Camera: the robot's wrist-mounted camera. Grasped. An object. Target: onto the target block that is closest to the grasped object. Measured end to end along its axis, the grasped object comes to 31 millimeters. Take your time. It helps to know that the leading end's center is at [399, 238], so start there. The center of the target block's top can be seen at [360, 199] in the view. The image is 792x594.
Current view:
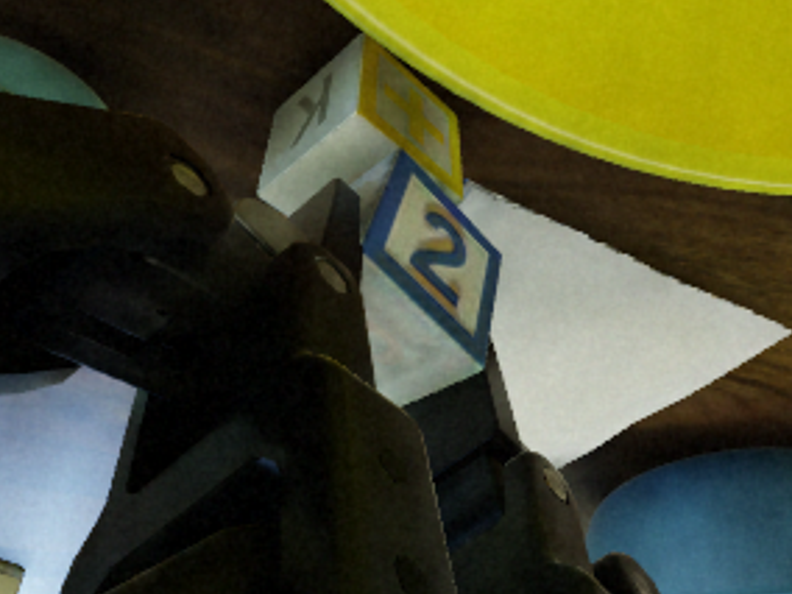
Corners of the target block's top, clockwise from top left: [253, 197], [356, 110], [466, 201], [363, 269]
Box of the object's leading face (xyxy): [296, 143, 506, 316]
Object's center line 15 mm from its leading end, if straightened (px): [397, 298]
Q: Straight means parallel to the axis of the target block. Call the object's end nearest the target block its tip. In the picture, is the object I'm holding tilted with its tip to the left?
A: No
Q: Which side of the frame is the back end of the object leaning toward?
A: Left
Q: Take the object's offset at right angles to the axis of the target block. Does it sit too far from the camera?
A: Yes.
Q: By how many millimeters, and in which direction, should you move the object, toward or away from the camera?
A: 4.4 mm toward the camera
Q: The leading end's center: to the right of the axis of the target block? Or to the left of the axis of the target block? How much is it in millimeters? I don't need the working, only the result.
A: 8.0 mm right
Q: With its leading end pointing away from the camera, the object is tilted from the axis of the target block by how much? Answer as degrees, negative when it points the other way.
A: 8
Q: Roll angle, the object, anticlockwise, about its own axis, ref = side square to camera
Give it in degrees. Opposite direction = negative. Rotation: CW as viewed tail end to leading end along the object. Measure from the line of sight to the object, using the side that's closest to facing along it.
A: -29
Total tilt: 15°
